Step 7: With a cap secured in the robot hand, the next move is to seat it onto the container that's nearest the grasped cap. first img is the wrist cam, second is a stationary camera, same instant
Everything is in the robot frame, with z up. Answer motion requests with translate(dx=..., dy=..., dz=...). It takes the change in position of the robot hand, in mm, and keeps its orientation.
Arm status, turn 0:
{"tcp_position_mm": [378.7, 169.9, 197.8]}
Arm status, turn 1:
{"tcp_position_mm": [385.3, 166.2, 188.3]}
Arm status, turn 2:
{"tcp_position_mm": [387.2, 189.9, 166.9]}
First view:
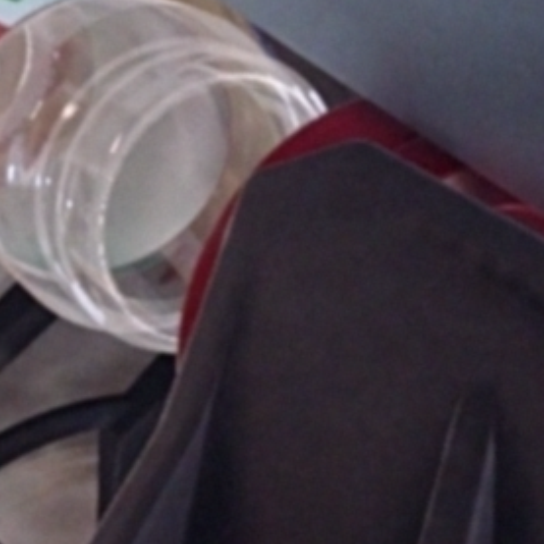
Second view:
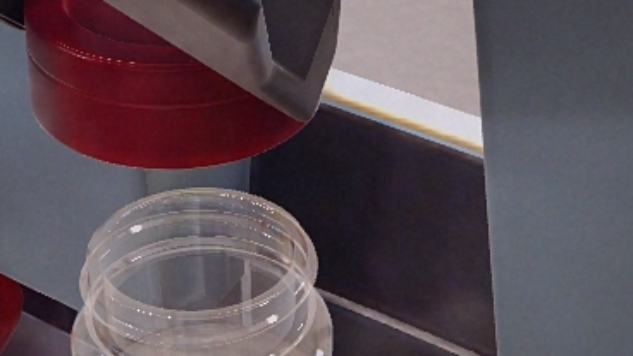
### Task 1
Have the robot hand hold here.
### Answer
translate(dx=0.0, dy=0.0, dz=0.0)
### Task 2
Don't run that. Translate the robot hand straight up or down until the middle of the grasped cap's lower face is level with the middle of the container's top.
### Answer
translate(dx=0.0, dy=0.0, dz=-30.1)
